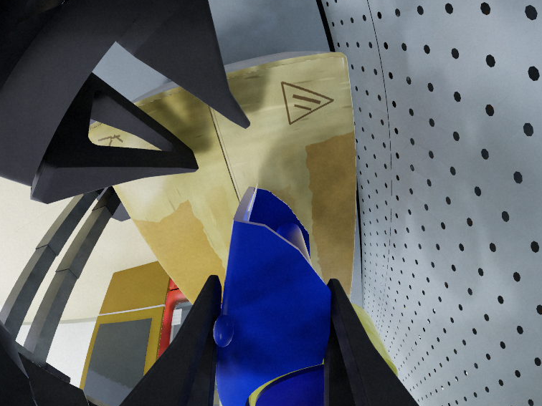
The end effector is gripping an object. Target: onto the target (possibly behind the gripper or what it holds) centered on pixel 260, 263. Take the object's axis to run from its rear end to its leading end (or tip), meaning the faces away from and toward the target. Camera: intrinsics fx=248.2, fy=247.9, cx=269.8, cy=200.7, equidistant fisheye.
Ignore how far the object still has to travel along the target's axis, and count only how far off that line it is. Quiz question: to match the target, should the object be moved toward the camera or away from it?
Toward it
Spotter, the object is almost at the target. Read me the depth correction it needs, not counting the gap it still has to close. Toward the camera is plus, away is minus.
+1.8 mm
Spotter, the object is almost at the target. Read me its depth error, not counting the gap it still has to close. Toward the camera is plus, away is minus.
-1.8 mm
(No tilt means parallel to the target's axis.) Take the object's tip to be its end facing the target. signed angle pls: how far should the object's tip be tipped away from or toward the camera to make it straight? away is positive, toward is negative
-21°
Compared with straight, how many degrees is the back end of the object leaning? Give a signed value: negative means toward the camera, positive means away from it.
-21°
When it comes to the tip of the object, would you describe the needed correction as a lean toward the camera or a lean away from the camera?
Toward
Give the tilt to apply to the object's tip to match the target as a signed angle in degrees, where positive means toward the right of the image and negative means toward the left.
-6°
